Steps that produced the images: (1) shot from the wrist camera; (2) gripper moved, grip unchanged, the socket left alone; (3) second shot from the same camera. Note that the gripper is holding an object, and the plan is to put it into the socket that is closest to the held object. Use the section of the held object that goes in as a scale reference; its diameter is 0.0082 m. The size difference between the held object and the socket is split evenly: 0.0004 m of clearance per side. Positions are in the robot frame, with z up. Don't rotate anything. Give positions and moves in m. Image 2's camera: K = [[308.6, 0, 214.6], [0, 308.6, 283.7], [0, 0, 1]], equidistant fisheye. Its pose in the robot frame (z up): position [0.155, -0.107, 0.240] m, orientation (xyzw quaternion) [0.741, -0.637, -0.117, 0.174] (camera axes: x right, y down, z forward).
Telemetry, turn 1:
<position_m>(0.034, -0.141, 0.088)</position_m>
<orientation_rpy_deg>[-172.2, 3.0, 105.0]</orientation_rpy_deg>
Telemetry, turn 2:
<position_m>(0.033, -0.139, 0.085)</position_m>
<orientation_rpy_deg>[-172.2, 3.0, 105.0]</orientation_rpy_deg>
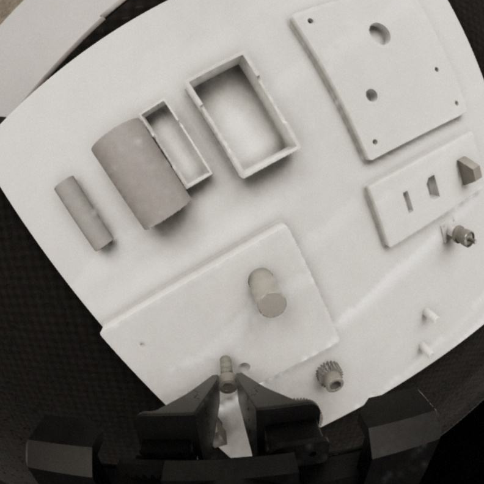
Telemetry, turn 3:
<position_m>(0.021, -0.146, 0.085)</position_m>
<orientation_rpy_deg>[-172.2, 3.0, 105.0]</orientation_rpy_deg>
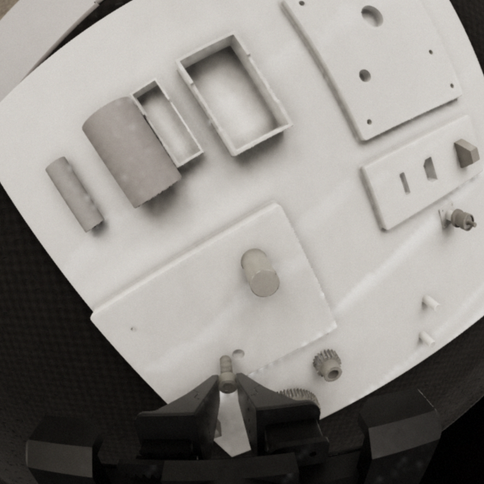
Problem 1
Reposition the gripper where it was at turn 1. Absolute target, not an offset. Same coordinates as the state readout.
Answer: (0.034, -0.141, 0.088)
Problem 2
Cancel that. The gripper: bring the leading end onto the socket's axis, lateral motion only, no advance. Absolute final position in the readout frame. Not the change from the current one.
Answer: (0.021, -0.156, 0.085)
